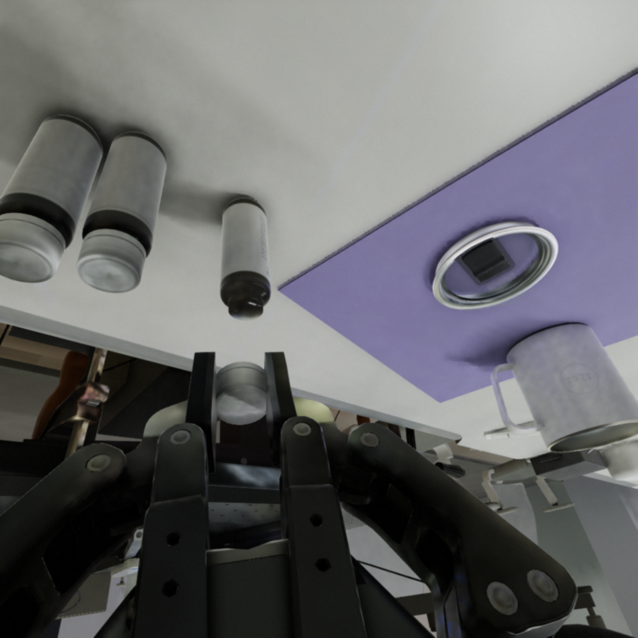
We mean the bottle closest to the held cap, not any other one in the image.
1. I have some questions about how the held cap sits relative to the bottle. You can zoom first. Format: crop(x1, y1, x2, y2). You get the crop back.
crop(100, 250, 310, 460)
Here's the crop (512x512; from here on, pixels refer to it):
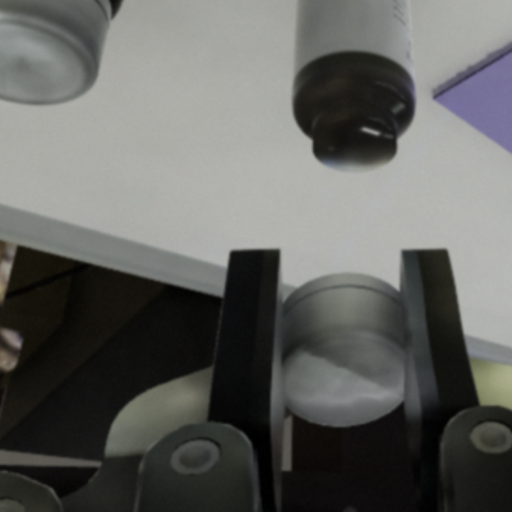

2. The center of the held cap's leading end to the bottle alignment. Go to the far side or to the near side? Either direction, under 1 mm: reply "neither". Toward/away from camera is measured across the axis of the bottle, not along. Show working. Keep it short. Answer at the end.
Leading end at (344, 321), bottle at (355, 148)
Gap along the axis ≈ 38.1 mm
Pushed straight on, it lands at (343, 136)
Its miss has a component of 11.9 px to the near side
Scale that way ≈ 3.17 px/mm
Offset = 11.9 / 3.17 = 3.8 mm
=> far side

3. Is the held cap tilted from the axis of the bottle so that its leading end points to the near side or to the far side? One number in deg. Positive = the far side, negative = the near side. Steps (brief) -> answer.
If it were straight, the held cap would be seen about 64° from end-on
It's seen about 43° from end-on
Its tail end leans 64 - 43 = 21° to the near side, so its leading end points to the far side
=> 21

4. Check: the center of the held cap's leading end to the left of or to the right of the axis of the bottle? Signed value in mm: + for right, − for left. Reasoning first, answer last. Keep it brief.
Leading end at (344, 321), bottle at (355, 148)
Gap along the axis ≈ 38.1 mm
Pushed straight on, it lands at (343, 136)
Its miss has a component of 11.5 px left
Scale that way ≈ 5.38 px/mm
Offset = 11.5 / 5.38 = 2.1 mm
=> -2.1

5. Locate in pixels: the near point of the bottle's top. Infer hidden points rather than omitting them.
(355, 122)

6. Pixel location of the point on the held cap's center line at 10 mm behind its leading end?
(345, 365)

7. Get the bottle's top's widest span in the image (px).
85

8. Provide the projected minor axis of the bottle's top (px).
50

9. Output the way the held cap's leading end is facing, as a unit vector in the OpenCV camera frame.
[-0.18, -0.56, 0.81]

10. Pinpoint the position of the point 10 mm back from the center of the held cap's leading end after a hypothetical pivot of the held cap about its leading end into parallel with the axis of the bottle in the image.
(344, 378)
